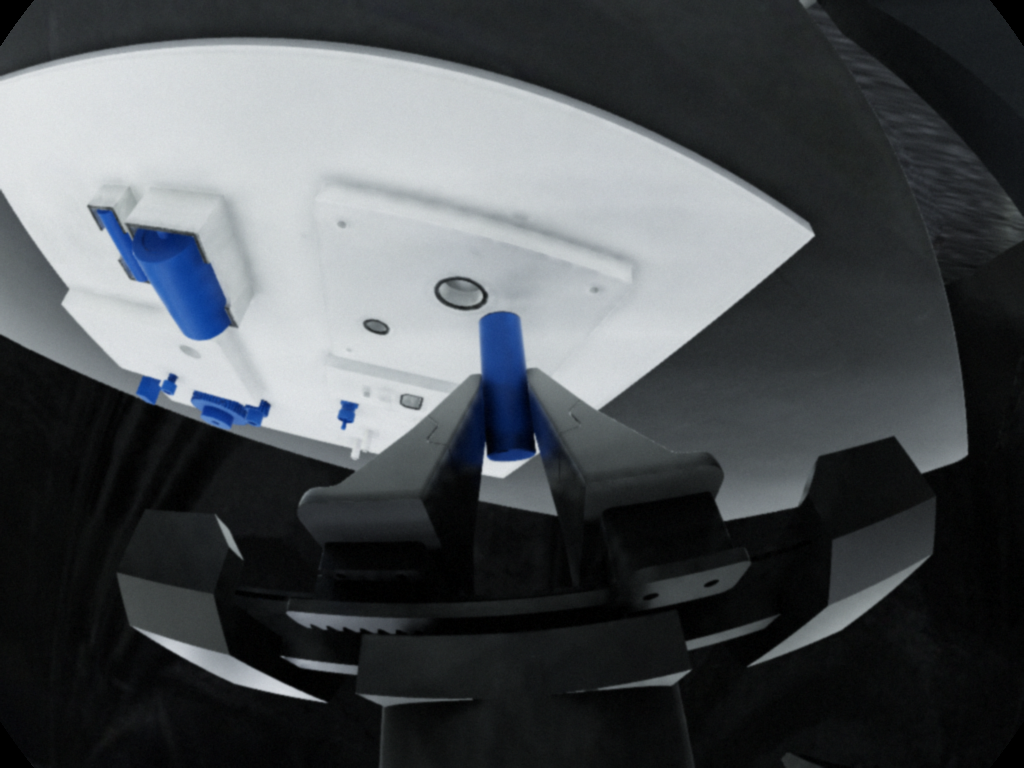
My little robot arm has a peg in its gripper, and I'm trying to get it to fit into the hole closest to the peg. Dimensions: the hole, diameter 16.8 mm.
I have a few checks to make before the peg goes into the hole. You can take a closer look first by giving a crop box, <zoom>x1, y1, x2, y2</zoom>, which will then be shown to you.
<zoom>380, 210, 640, 470</zoom>
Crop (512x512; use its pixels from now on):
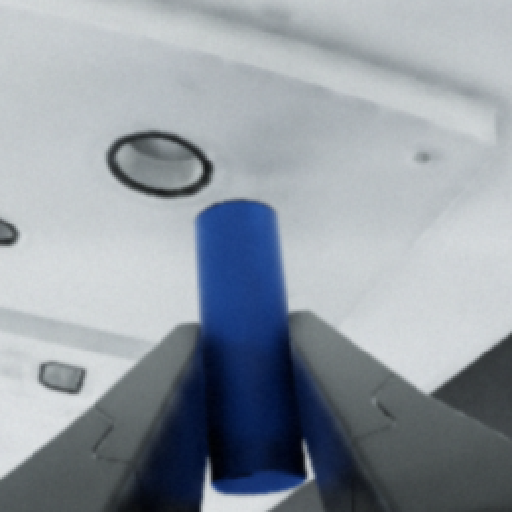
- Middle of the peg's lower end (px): (235, 220)
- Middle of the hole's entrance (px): (158, 166)
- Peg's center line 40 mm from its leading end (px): (254, 431)
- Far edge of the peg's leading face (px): (229, 241)
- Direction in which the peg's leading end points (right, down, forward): [-0.09, -0.92, 0.38]
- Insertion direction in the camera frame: [0.10, -0.89, 0.44]
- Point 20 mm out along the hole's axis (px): (140, 253)
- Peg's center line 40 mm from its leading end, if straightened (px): (207, 426)
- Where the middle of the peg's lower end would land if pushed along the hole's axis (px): (242, 173)
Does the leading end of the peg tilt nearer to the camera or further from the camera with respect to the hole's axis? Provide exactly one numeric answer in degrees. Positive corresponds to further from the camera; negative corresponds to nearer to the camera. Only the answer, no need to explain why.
-2
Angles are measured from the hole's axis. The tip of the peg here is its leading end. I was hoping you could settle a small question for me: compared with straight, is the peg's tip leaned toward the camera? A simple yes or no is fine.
Yes
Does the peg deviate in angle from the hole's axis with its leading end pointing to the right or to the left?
Left
